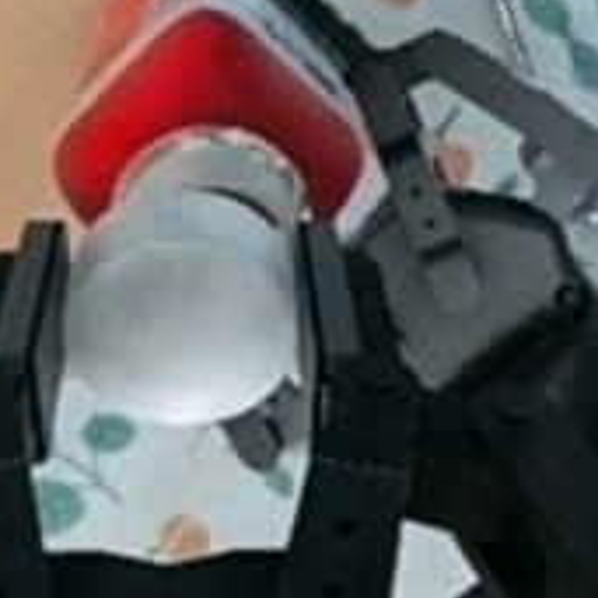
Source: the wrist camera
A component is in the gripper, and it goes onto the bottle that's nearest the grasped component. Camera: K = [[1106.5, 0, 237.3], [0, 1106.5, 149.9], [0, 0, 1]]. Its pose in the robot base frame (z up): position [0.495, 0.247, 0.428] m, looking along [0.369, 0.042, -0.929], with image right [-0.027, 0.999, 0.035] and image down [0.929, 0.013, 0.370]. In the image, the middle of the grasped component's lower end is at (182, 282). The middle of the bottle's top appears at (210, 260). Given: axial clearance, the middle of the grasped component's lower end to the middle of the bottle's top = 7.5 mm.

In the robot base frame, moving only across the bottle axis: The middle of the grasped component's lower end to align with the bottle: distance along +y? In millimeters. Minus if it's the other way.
+5.2

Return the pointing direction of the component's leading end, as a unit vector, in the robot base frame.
[-0.17, 0.01, -0.99]

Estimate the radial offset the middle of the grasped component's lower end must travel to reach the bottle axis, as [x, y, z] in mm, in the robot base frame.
[-0.6, 5.2, 0.0]

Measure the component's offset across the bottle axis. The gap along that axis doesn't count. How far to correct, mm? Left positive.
-5.2 mm

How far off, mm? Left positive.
5.2 mm

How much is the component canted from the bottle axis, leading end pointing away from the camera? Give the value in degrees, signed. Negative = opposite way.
-10

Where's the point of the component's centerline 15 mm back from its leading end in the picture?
(180, 336)

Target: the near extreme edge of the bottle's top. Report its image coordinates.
(211, 178)

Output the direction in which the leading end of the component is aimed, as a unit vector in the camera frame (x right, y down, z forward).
[-0.02, -0.52, 0.85]

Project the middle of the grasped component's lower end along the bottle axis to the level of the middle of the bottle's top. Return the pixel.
(183, 262)

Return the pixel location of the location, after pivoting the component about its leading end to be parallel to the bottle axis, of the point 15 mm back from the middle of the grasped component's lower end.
(181, 324)

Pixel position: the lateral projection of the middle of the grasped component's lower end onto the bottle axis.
(211, 279)
